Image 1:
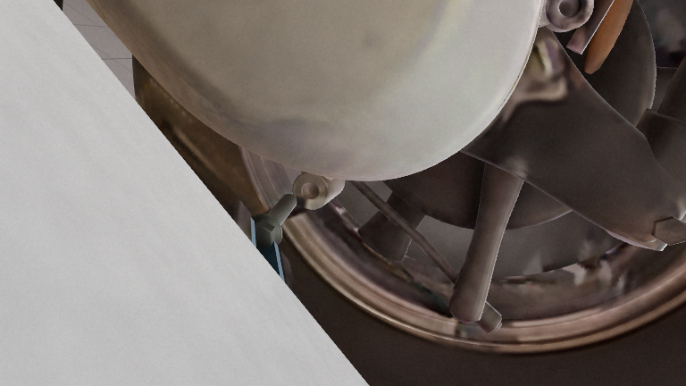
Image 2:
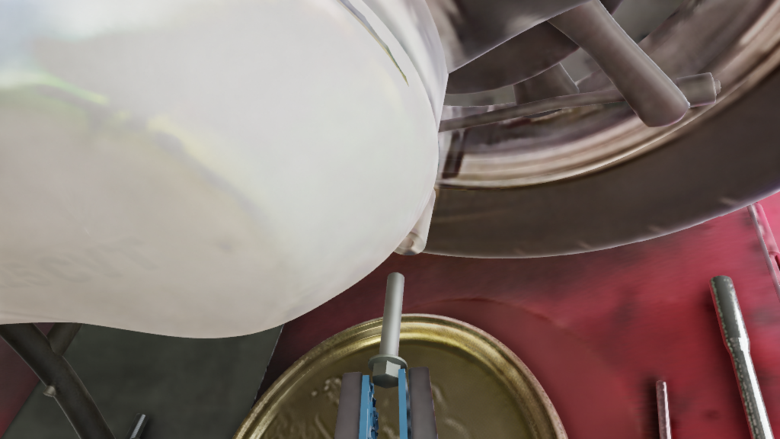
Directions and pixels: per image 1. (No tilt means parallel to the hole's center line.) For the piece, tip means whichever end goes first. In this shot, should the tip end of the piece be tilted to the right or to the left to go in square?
It should be tilted to the right.

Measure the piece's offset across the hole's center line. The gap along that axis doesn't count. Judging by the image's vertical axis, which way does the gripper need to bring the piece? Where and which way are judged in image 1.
Up

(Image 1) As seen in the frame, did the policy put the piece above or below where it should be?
Below

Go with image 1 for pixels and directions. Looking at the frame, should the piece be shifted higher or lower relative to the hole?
Higher

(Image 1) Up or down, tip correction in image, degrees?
Down 4°

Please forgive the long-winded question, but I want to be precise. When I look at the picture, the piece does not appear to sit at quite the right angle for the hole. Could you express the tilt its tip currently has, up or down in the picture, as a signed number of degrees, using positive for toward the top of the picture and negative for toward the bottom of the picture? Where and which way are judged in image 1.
+4°

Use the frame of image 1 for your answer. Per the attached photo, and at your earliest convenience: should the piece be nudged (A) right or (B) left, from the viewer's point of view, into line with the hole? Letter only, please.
A

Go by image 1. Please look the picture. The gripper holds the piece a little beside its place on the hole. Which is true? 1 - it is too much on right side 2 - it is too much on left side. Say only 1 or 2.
2

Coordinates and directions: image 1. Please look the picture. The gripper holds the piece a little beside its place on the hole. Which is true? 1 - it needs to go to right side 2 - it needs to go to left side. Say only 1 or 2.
1
